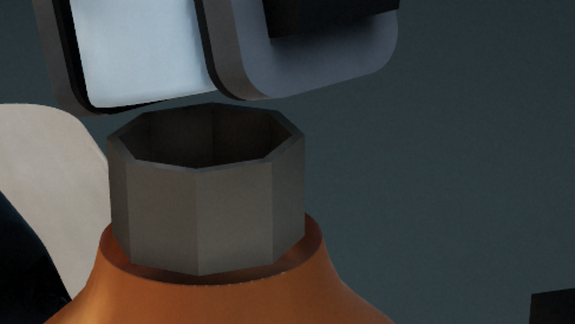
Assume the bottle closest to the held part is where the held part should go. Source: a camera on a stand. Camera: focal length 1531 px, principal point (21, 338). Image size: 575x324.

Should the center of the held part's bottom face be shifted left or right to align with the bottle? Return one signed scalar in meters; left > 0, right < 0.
0.0009

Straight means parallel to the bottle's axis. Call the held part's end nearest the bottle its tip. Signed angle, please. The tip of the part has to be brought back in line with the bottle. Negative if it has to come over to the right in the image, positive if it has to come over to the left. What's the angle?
9°

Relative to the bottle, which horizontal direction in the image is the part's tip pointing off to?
Right

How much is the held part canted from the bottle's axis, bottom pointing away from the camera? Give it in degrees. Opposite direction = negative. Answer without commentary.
-16

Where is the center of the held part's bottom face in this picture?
(210, 84)

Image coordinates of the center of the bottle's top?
(204, 135)

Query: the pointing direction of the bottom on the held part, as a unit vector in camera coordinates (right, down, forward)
[0.20, 0.96, 0.19]

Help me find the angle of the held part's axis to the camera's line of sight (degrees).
87

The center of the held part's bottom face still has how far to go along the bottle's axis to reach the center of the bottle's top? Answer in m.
0.0067 m

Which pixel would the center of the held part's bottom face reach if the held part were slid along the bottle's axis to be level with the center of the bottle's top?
(211, 136)
